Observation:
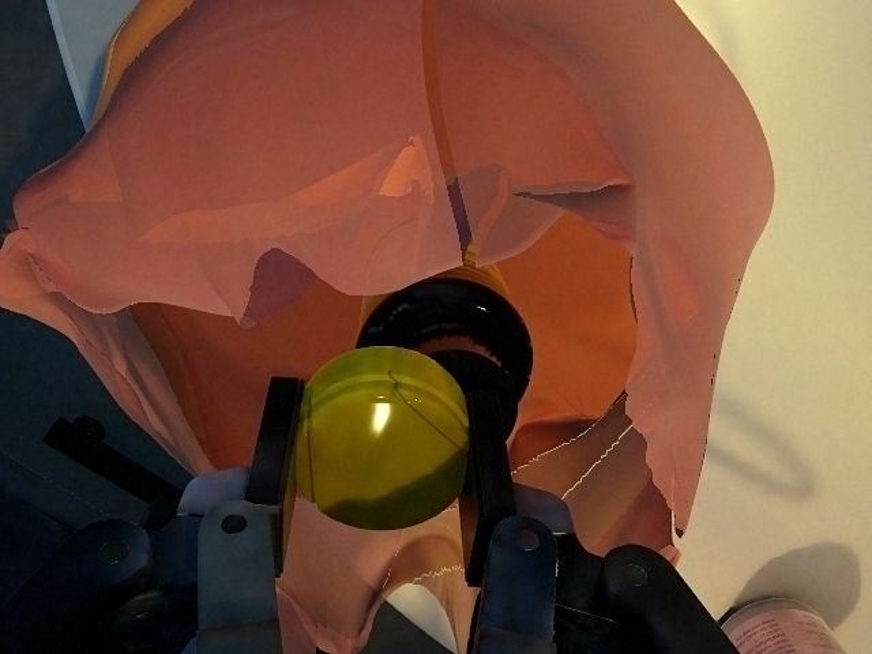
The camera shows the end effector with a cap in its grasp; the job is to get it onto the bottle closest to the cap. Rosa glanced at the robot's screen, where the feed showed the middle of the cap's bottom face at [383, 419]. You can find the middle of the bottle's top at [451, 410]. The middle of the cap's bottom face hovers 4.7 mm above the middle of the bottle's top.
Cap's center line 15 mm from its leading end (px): [381, 460]
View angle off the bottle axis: 28°
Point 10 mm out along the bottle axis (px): [454, 431]
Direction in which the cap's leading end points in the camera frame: [-0.04, -0.48, 0.88]
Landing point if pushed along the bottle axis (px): [384, 409]
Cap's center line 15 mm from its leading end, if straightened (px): [382, 452]
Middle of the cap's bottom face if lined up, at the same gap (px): [453, 420]
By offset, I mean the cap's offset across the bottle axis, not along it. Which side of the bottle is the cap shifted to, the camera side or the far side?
The camera side, 2 mm.
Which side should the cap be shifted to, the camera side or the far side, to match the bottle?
The far side, 2 mm.
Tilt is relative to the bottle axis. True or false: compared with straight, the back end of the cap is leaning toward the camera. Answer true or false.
false
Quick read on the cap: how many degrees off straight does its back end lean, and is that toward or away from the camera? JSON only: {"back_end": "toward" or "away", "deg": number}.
{"back_end": "away", "deg": 7}
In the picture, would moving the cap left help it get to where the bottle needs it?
No
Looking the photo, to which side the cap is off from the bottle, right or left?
Left
